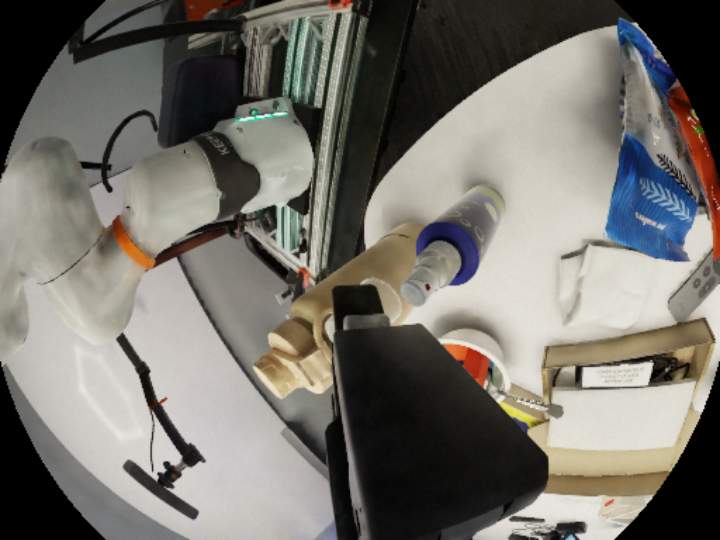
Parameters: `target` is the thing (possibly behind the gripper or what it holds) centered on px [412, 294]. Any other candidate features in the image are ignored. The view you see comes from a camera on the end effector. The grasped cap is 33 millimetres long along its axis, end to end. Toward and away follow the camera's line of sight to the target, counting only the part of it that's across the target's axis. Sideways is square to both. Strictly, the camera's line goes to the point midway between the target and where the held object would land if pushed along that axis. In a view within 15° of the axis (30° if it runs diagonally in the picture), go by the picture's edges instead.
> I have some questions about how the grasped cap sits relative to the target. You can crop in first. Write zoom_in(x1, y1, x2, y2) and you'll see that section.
zoom_in(300, 210, 450, 360)
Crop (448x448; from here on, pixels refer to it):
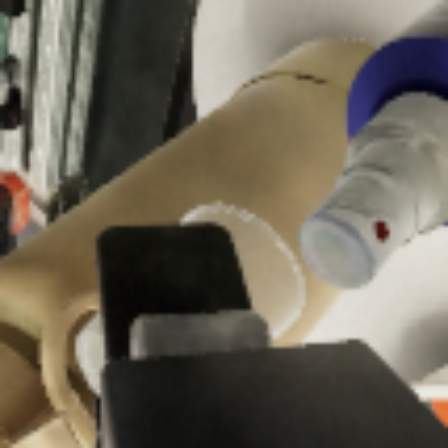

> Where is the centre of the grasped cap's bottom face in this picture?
(240, 269)

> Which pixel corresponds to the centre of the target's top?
(336, 253)

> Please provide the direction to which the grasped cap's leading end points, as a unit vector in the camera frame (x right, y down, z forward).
[0.60, -0.47, 0.65]

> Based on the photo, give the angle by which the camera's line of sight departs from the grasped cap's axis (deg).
51 degrees

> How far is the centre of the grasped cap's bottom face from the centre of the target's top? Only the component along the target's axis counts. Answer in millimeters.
16.9 mm

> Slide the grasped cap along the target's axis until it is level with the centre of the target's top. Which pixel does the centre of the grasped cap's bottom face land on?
(288, 222)
